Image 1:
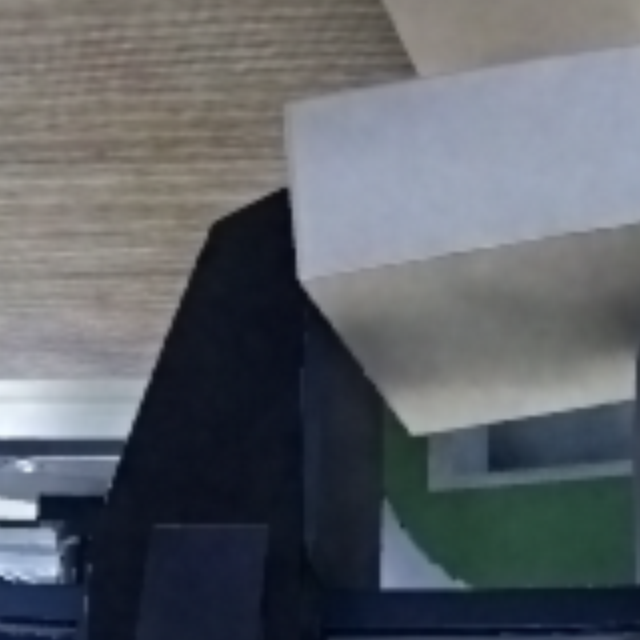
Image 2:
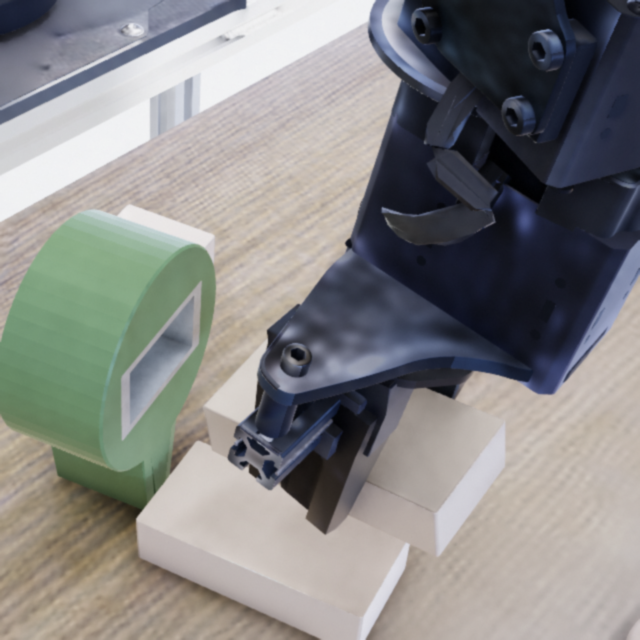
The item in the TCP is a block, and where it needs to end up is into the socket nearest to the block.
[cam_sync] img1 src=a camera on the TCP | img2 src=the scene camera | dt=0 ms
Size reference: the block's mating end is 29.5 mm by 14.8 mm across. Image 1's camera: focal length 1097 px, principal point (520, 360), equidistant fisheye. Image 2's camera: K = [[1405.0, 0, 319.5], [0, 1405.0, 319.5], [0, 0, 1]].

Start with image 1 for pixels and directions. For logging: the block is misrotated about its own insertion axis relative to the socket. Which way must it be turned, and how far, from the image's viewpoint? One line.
clockwise 7 degrees
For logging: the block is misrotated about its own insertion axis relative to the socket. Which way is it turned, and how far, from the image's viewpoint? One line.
counterclockwise 7 degrees
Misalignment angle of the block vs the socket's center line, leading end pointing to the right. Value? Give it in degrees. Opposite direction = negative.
-11
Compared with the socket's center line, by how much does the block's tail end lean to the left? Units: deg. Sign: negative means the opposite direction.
-11
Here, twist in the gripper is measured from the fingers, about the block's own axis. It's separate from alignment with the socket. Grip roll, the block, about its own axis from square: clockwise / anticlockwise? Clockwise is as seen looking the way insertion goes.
Anticlockwise
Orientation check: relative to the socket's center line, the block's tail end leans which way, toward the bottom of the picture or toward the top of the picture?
Down
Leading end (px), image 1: (519, 359)
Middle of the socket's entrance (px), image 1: (557, 411)
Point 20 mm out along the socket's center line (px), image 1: (525, 362)
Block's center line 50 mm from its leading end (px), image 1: (490, 205)
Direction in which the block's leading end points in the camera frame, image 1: [0.05, 0.25, 0.97]
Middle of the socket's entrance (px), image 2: (162, 359)
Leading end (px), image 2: (244, 387)
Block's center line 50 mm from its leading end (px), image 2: (431, 469)
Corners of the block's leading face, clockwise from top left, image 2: (277, 325), (284, 370), (210, 451), (201, 406)
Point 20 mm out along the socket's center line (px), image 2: (239, 387)
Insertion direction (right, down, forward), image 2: [-0.91, -0.32, 0.25]
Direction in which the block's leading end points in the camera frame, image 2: [-0.83, -0.33, 0.46]
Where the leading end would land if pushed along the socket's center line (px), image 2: (163, 357)
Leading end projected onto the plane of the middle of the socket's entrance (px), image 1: (554, 411)
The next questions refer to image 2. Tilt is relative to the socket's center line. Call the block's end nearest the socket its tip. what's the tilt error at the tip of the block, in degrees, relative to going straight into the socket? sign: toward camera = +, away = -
-12°
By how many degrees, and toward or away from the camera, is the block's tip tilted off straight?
12 degrees, away from the camera.
